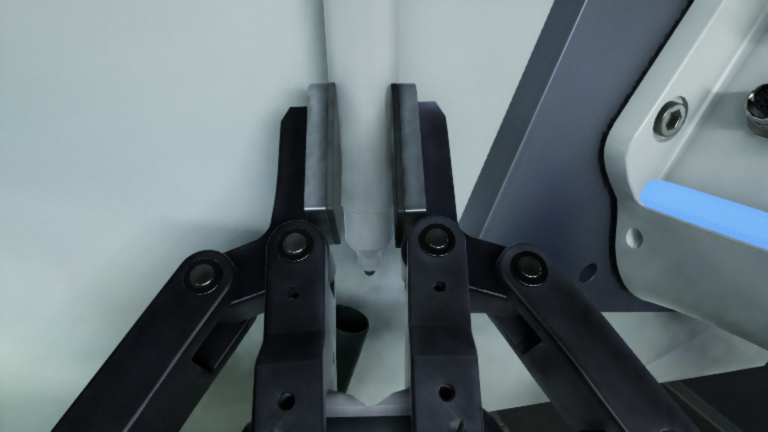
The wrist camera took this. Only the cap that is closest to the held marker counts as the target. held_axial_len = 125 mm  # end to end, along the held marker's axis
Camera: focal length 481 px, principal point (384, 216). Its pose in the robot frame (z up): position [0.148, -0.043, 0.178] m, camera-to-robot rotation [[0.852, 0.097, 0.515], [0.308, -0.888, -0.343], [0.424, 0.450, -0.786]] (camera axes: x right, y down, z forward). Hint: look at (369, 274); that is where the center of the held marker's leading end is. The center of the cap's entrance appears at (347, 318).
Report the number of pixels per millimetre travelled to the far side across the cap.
1.6
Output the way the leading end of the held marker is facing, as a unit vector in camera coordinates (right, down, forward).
[0.00, 0.83, 0.56]
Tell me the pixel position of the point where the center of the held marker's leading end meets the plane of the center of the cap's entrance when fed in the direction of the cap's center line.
(354, 317)
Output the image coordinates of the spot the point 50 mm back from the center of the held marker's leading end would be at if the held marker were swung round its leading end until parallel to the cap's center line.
(418, 134)
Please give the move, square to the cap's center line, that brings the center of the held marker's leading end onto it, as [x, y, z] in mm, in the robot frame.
[-3.4, 0.0, 0.9]
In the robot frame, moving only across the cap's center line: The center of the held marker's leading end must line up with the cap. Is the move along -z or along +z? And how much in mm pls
+z, 1 mm
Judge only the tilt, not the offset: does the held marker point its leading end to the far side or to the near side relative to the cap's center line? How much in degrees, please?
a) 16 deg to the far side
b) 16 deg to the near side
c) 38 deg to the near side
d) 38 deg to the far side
a
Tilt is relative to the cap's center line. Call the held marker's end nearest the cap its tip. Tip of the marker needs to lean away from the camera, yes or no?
No
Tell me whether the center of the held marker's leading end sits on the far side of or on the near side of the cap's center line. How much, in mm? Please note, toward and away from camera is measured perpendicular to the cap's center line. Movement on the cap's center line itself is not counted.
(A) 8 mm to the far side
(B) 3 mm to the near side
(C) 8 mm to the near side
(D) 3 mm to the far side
D
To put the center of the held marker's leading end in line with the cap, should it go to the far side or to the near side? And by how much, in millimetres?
near side, 3 mm
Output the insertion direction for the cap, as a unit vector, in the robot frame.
[0.00, -1.00, 0.01]
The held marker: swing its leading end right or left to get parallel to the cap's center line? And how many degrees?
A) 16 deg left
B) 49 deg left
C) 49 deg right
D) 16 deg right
A
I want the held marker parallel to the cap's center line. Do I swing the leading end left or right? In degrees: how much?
left, 16 deg
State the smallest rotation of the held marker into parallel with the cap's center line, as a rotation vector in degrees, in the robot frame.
[-4, 0, -22]
